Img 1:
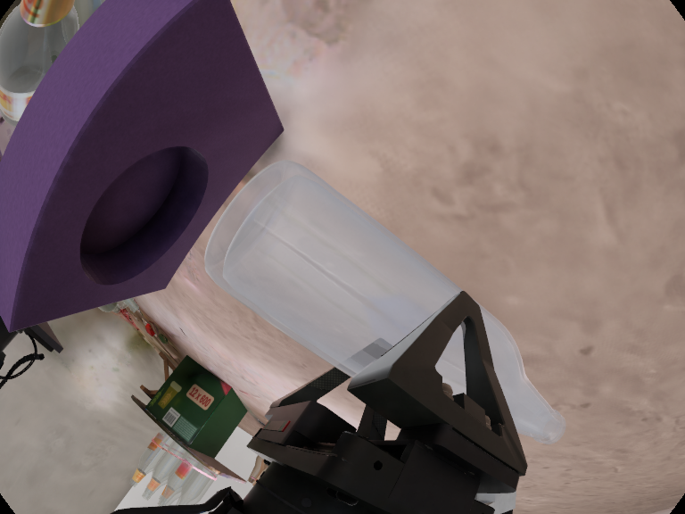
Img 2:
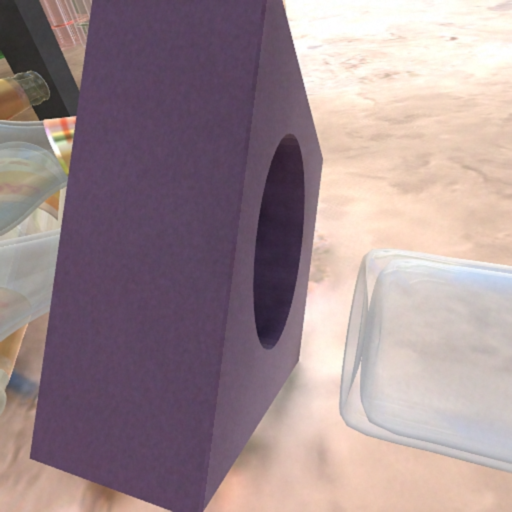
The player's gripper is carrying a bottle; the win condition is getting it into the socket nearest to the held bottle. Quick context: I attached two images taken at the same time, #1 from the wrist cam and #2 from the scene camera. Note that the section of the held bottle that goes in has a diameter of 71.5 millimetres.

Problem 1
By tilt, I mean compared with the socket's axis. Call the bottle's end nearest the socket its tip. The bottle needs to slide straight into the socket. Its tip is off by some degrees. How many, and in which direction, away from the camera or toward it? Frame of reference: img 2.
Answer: 3 degrees, toward the camera.
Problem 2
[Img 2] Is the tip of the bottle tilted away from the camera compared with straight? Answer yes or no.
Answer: no
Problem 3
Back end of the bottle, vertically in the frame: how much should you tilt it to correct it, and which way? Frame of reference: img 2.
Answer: 2°, up
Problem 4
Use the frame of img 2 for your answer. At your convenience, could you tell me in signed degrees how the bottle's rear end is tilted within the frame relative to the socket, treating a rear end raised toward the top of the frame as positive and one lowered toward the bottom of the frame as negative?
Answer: -2°
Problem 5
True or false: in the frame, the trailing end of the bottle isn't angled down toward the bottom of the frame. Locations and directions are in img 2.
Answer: False
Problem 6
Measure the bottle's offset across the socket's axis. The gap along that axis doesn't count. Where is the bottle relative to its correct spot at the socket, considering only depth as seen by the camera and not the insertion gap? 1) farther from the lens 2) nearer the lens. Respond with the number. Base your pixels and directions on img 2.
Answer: 1
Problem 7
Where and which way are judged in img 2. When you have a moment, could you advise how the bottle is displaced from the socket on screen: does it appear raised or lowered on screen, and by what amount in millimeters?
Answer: Lowered, 29.2 mm
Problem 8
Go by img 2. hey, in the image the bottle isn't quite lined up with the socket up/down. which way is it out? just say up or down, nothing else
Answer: down
